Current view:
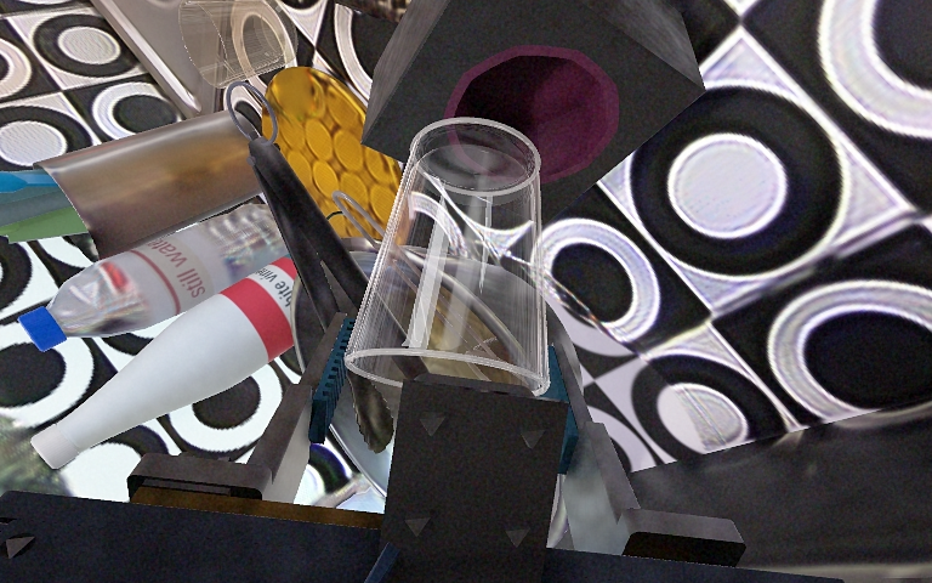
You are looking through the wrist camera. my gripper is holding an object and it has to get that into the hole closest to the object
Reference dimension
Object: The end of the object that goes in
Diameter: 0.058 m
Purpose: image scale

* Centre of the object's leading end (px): [475, 159]
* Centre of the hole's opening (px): [530, 124]
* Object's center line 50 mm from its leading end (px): [459, 275]
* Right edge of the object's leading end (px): [540, 162]
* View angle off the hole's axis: 41 degrees
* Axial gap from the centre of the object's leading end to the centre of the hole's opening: 6.5 mm
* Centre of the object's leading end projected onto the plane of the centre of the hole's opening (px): [475, 147]
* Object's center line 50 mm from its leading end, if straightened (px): [472, 262]

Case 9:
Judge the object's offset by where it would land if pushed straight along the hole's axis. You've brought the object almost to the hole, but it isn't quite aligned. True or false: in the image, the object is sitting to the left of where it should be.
True

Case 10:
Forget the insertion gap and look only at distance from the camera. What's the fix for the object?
Move it toward the camera.

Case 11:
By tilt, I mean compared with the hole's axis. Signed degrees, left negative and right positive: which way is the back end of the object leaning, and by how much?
-6°

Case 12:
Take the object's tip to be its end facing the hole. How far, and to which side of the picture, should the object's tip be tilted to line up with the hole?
6° to the left

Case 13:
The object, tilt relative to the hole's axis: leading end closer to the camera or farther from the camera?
Closer

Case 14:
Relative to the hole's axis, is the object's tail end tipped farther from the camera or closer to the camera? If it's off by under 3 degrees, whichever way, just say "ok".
Farther
